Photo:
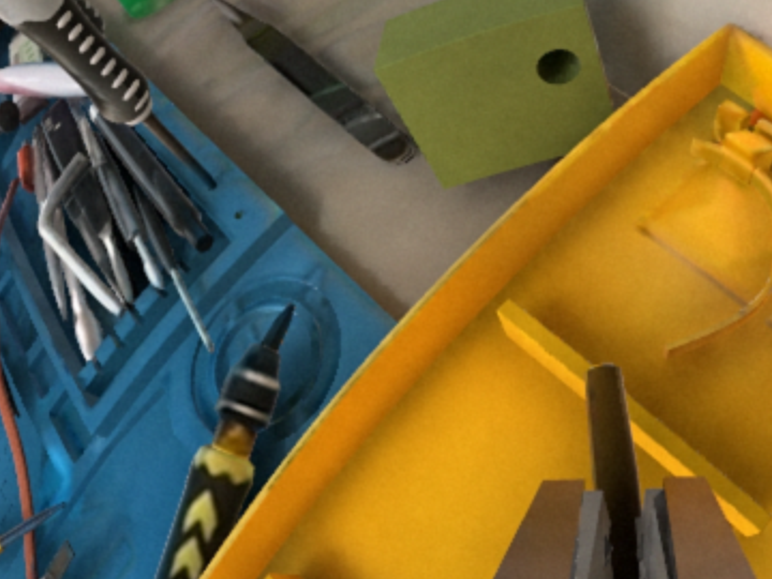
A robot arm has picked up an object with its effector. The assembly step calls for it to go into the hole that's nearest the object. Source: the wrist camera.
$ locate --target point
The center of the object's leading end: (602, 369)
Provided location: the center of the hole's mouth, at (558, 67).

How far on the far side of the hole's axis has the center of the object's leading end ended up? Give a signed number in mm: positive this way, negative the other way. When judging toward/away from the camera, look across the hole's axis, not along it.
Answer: -2

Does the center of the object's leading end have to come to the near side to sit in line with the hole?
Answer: No

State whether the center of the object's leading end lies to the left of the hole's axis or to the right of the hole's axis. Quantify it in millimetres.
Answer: 0 mm

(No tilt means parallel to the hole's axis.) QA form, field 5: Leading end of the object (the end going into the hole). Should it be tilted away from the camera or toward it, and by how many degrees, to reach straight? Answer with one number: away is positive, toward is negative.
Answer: 10.8°
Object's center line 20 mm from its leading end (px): (622, 531)
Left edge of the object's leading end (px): (583, 371)
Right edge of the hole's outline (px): (580, 64)
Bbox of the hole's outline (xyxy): [536, 49, 580, 84]
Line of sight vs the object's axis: 70.0°

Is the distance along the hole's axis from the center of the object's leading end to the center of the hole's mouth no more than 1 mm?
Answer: No
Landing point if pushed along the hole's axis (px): (558, 59)
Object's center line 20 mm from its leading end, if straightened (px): (623, 525)
